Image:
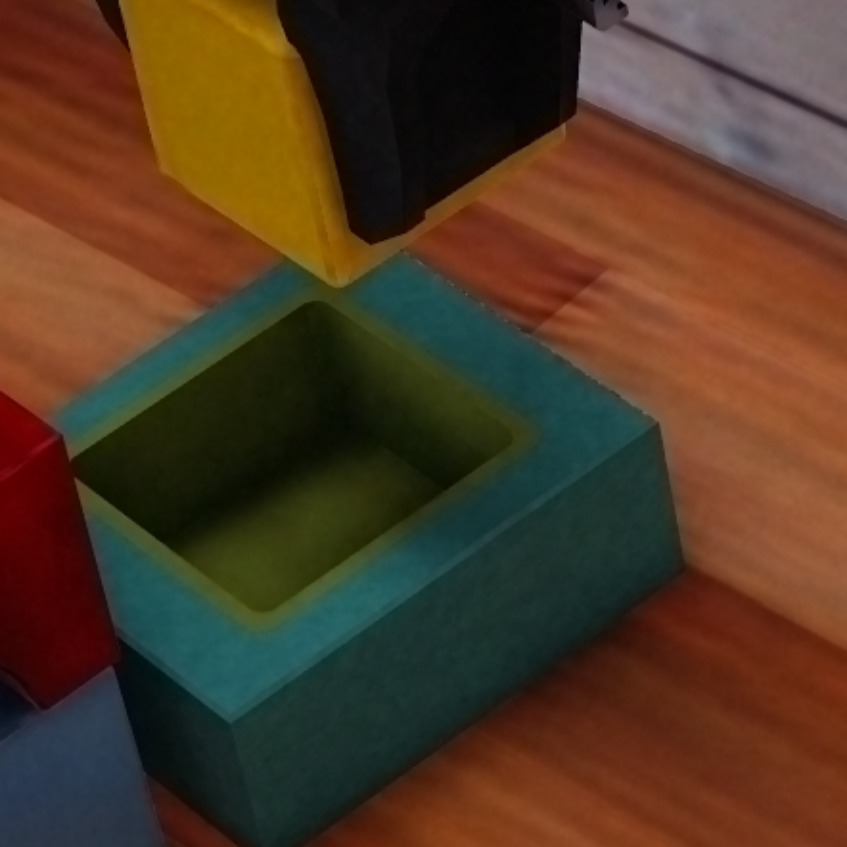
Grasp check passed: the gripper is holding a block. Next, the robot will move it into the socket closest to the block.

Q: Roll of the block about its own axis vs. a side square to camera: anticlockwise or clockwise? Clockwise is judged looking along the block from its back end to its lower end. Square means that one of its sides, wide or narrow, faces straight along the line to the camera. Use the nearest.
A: anticlockwise
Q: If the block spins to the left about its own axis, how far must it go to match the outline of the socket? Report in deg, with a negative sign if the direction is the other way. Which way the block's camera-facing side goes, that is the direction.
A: 1
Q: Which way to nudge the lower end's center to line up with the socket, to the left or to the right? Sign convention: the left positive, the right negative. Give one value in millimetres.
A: 14
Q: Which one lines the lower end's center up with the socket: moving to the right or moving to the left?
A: left
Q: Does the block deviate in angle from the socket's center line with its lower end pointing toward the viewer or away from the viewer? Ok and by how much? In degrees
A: 1° toward
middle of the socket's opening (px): (289, 451)
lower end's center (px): (363, 157)
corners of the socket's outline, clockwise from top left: (60, 466), (316, 295), (522, 437), (261, 618)
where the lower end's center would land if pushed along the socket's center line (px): (420, 420)
